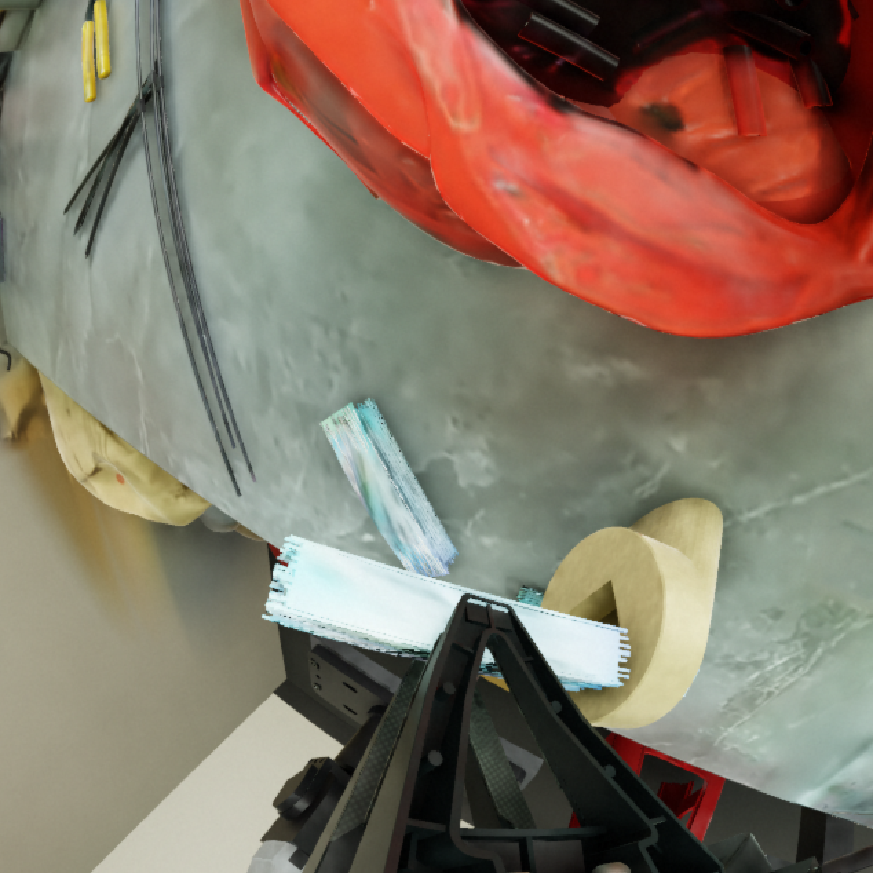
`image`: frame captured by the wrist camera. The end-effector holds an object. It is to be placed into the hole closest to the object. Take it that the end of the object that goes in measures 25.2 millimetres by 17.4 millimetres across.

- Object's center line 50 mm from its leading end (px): [456, 631]
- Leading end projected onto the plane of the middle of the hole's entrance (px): [605, 663]
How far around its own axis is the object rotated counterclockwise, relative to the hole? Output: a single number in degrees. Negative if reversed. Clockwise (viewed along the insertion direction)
-17.7
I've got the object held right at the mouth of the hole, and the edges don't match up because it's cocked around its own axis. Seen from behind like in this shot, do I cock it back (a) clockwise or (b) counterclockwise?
b
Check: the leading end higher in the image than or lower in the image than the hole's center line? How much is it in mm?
Lower, 11.6 mm
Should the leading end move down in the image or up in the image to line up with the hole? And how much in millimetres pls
Up, 11.6 mm
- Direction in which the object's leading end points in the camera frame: [0.87, 0.32, 0.38]
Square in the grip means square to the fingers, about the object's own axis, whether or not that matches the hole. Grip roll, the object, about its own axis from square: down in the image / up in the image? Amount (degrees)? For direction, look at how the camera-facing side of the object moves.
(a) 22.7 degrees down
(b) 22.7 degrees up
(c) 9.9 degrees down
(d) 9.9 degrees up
a
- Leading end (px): [602, 662]
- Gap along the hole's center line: 1.3 mm
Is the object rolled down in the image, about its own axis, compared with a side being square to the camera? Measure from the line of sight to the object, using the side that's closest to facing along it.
No
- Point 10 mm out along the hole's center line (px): [565, 616]
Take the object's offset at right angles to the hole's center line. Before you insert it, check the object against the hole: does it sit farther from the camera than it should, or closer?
Closer
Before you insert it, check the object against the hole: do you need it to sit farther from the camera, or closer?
Farther
